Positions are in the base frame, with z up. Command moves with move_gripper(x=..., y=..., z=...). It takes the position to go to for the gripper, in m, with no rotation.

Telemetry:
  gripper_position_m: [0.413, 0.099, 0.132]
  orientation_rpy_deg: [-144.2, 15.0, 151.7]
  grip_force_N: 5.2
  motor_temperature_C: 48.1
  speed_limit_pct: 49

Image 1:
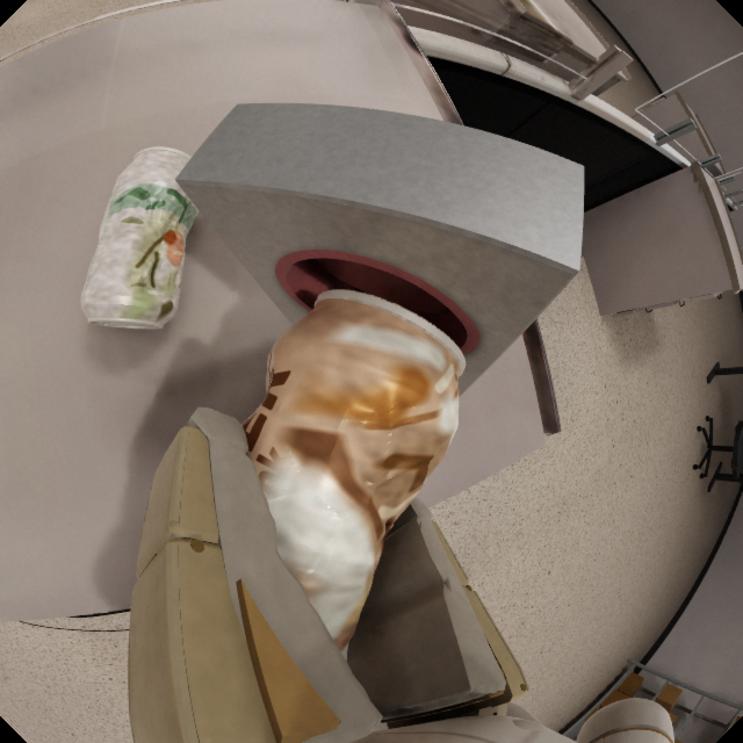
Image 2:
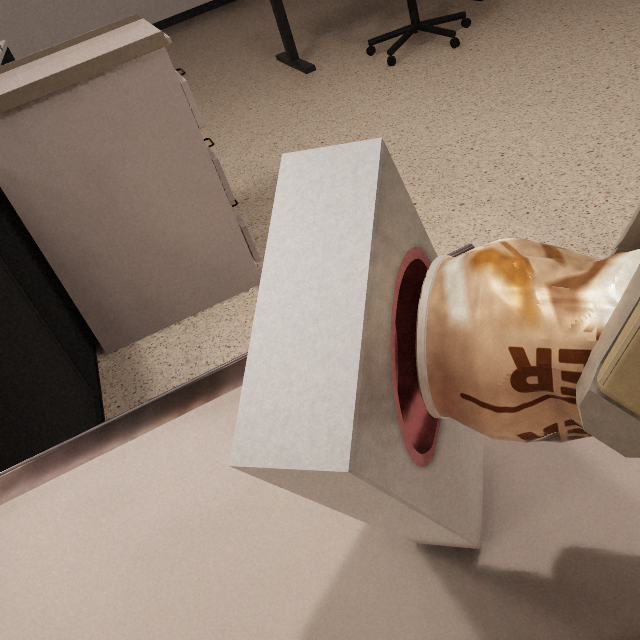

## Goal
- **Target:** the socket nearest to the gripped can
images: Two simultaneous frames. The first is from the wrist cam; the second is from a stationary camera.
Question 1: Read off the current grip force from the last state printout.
5.2 N
